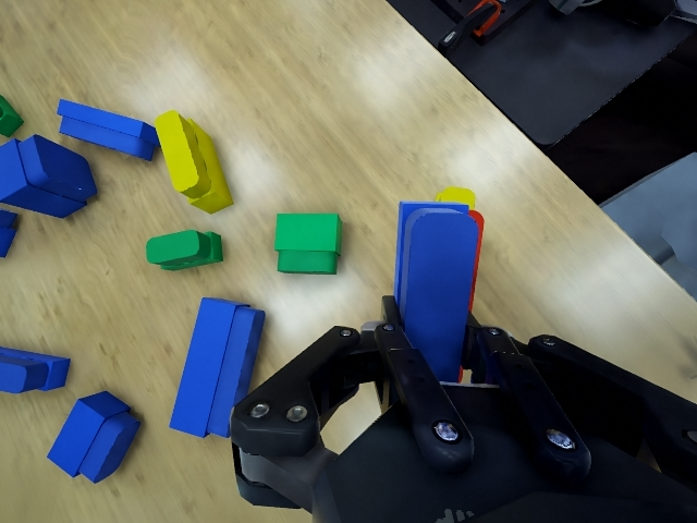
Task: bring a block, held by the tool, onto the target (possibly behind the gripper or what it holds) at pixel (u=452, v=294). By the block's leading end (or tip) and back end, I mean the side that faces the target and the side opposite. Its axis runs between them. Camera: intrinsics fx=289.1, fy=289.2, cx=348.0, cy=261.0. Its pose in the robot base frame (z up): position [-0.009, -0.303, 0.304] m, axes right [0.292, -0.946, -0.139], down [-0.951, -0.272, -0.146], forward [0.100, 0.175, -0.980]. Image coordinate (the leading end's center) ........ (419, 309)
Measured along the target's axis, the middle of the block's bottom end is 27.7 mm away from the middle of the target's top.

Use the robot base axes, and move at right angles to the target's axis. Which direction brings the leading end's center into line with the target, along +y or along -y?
-y
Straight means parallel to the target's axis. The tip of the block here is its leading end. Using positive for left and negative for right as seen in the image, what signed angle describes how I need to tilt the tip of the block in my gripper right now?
-3°
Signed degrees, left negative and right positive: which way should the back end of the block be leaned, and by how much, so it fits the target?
-3°
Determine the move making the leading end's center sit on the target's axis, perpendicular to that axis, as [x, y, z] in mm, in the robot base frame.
[16.9, -21.4, 0.0]
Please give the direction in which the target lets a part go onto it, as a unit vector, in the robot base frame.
[0.00, 0.00, -1.00]
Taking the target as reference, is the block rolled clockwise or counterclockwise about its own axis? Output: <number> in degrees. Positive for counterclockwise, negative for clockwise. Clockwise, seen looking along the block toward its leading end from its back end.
8
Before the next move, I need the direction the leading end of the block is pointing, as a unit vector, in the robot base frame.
[0.37, 0.17, -0.91]
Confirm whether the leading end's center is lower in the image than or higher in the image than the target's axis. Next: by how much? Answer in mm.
Lower, 9.8 mm
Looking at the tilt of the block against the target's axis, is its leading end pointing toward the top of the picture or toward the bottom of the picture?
Up
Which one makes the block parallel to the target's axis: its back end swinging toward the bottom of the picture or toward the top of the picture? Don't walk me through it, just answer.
Up
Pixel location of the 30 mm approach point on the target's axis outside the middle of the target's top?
(463, 292)
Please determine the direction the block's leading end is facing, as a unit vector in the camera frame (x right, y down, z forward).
[0.07, -0.27, 0.96]
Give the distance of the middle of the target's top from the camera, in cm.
21.2 cm
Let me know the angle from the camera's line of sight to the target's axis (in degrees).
12 deg
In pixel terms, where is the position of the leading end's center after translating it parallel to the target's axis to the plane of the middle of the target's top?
(415, 308)
